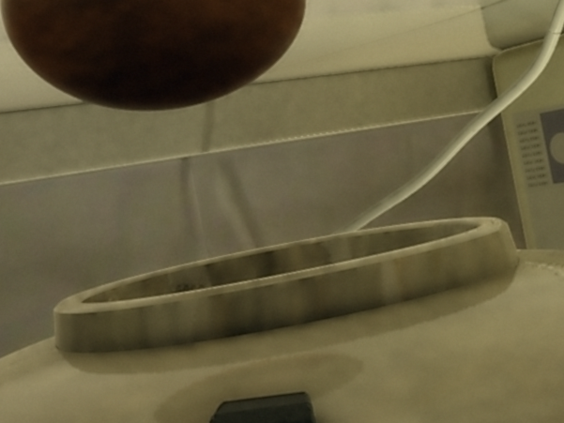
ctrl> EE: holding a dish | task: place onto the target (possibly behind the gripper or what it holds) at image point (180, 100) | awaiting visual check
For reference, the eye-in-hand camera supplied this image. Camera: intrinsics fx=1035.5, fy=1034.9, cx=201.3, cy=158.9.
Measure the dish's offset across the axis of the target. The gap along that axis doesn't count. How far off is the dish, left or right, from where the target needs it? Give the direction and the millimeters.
13 mm right
